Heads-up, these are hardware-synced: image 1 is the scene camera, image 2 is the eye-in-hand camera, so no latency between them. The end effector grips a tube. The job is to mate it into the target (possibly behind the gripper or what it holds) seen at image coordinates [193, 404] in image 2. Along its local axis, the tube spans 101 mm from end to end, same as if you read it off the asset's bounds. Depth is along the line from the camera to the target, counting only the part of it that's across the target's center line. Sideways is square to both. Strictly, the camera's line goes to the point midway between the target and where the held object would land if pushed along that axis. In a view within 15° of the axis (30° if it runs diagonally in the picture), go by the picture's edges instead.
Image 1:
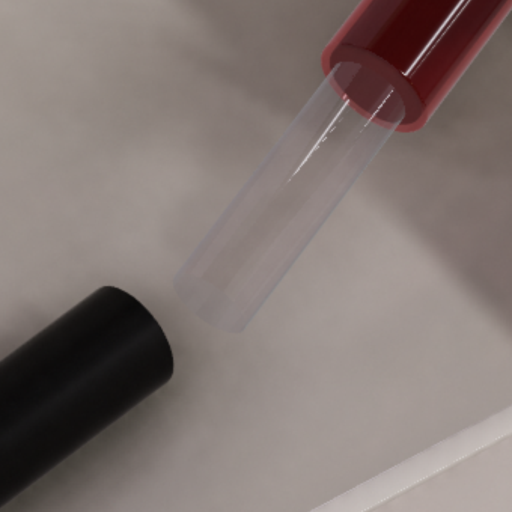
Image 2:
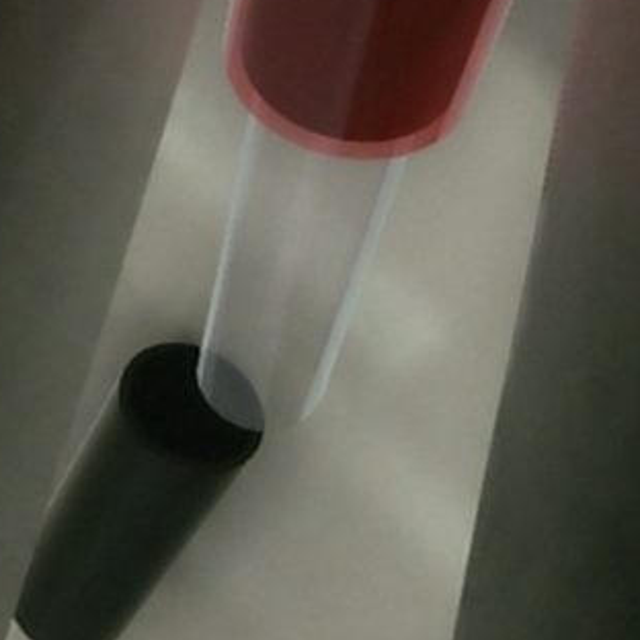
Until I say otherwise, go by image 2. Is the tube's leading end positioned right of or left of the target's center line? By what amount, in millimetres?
Right, 3.3 mm
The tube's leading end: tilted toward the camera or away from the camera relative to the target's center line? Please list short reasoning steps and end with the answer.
If it were straight, the tube would be seen about 43° from end-on
It's seen about 32° from end-on
Its back end leans 43 - 32 = 11° toward the camera, so its leading end points away from the camera
So: Away
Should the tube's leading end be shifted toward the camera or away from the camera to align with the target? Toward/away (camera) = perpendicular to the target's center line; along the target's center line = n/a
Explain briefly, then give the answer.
Image 2: leading end at (260, 375), target at (193, 404)
Image 1: leading end at (208, 303), target at (133, 334)
Let g be the gap along the axis, d the offset away from image 2's camera, and s the offset to the right in image 2
s ≈ 3.3 mm
In image 2 it looks 4.8 mm out along the axis: 0.65 g + 0.76 d - 0.02 s = 4.8
In image 1 it looks 9.1 mm out along the axis: 0.88 g - 0.41 d + 0.23 s = 9.1
Solving: g = 8.9 mm, d = -1.2 mm
So: Away
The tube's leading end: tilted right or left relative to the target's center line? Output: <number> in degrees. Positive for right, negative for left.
+10
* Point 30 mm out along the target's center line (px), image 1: (313, 201)
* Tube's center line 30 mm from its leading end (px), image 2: (332, 125)
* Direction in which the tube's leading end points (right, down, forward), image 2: [-0.07, 0.53, 0.84]
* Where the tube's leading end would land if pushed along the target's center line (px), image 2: (219, 435)
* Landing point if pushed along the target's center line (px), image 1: (154, 344)
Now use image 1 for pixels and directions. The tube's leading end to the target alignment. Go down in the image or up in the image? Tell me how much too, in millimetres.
Up, 2.3 mm
